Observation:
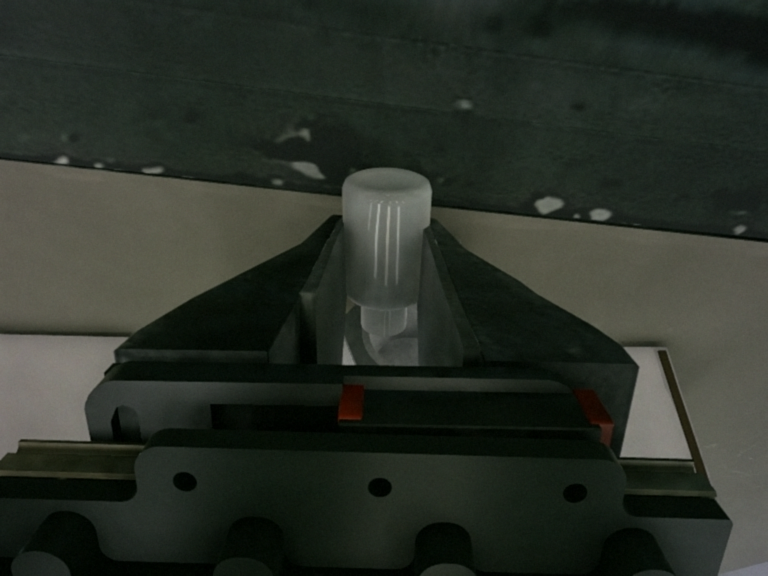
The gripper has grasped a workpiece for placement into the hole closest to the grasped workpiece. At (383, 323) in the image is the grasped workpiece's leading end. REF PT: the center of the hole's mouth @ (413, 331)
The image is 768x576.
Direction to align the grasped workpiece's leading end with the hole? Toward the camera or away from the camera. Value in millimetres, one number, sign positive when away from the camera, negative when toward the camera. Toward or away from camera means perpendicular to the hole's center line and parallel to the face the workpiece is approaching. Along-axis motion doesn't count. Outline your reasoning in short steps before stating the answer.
Leading end at (383, 323), hole at (413, 331)
Gap along the axis ≈ 7.0 mm
Pushed straight in, it lands at (383, 336)
Its miss has a component of 6.8 px toward the camera
Scale that way ≈ 3.15 px/mm
Offset = 6.8 / 3.15 = 2.2 mm
Answer: 2.2
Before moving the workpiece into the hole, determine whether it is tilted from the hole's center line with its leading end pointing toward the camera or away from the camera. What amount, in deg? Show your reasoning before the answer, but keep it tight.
Leading end at (383, 323)
30 mm back along its center line: (386, 219)
If it were straight, that would be at (384, 254)
The difference has a component of 43.5 px away from the camera
At about 3.35 px/mm, that's 43.5 / 3.35 = 13.0 mm
Its tail end leans asin(13.0 / 30) = 26° that way, so its leading end points toward the camera
Answer: Toward, 26°
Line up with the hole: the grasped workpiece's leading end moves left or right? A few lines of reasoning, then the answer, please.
Leading end at (383, 323), hole at (413, 331)
Gap along the axis ≈ 7.0 mm
Pushed straight in, it lands at (383, 336)
Its miss has a component of 29.3 px left
Scale that way ≈ 3.62 px/mm
Offset = 29.3 / 3.62 = 8.1 mm
Answer: Right
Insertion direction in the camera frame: [-0.01, 0.57, 0.83]
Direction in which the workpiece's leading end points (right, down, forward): [-0.02, 0.87, 0.50]
